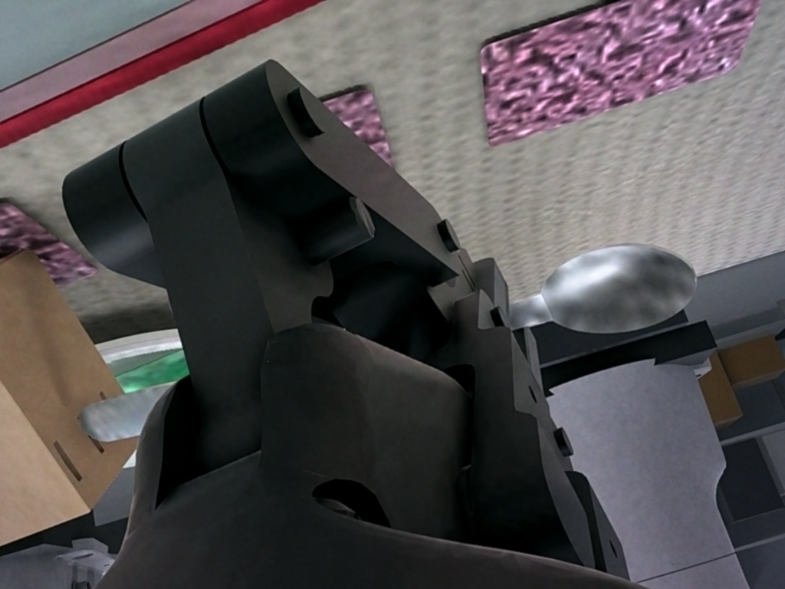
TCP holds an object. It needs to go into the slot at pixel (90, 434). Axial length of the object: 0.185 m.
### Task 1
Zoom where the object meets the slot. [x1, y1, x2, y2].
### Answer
[10, 320, 240, 550]
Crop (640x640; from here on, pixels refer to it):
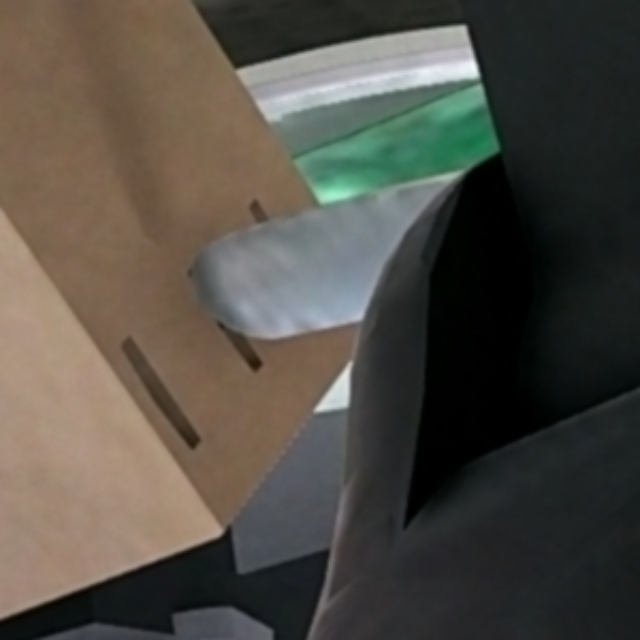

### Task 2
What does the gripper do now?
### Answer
Tilt the object's tail end 5° toward the top of the picture and 18° to the far side, pivoting on its leading end. Shift the object 2.9 mm toward the bottom of the picture and 9.6 mm to the far side. Then guide it straight in.

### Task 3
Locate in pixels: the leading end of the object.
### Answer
[203, 300]

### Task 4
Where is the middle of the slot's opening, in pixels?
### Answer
[224, 320]

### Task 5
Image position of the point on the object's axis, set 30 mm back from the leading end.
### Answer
[380, 254]

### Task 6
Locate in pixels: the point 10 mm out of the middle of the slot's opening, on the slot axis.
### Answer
[296, 290]

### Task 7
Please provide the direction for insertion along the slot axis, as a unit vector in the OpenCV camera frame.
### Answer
[-0.89, 0.37, 0.27]

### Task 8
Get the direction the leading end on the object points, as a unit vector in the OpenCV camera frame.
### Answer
[-0.79, 0.24, 0.56]

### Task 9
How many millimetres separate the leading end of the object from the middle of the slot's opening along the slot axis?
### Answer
5.7 mm

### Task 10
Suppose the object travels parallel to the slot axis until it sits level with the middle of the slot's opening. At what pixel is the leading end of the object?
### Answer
[161, 317]
